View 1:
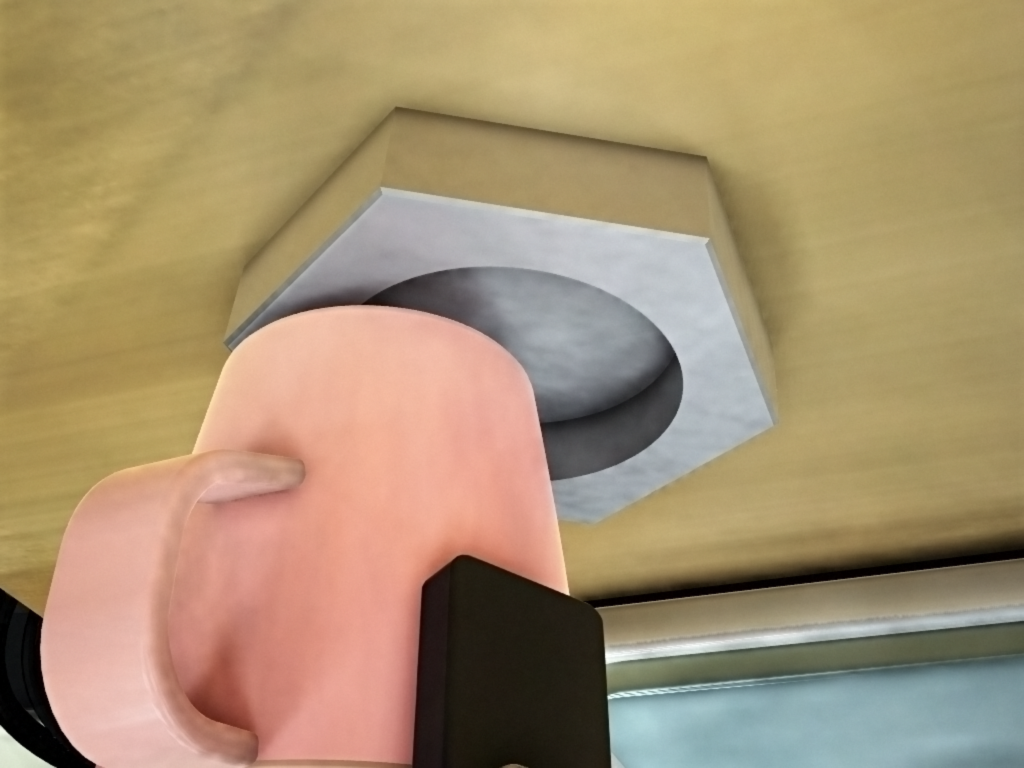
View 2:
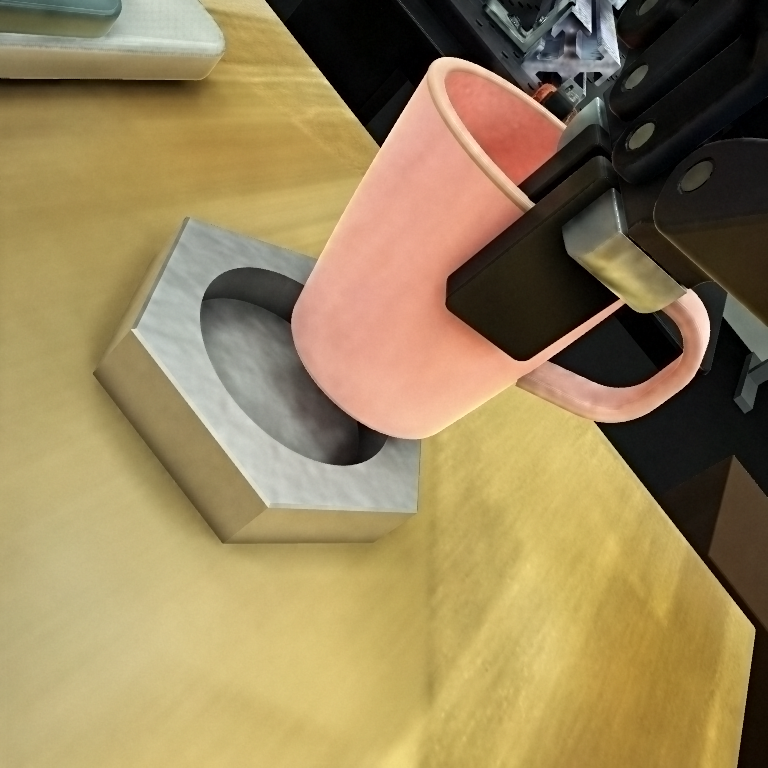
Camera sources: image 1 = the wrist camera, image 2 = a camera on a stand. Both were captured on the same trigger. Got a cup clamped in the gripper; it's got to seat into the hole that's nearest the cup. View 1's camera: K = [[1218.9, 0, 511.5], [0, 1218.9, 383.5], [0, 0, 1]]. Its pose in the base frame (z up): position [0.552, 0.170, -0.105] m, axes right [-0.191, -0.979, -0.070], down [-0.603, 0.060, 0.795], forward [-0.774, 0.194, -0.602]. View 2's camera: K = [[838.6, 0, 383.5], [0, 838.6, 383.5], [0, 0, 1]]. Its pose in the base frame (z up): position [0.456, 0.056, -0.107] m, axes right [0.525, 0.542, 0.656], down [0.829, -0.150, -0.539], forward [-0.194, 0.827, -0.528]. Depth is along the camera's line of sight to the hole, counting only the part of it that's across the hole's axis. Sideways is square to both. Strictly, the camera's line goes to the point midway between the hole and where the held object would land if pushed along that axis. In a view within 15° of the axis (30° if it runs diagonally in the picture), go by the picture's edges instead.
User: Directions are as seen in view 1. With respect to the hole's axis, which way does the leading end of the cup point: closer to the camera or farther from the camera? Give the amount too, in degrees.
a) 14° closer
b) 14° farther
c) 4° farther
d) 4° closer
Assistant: d

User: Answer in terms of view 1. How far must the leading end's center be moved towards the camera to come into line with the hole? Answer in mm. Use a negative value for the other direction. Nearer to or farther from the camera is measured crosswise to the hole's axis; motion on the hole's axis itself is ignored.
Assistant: -0.2

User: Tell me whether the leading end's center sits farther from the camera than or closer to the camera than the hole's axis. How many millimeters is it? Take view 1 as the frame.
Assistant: 0.2 mm closer
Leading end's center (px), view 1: (379,389)
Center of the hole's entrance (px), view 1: (505,386)
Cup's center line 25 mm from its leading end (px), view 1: (368,538)
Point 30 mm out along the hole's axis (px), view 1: (489,555)
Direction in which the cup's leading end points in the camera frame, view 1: [0.01, -0.85, 0.53]
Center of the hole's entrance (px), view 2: (302,362)
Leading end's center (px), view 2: (370,364)
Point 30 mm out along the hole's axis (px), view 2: (387,284)
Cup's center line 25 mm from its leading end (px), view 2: (431,296)
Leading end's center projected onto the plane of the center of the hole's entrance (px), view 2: (360,372)
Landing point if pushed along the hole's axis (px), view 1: (382,369)
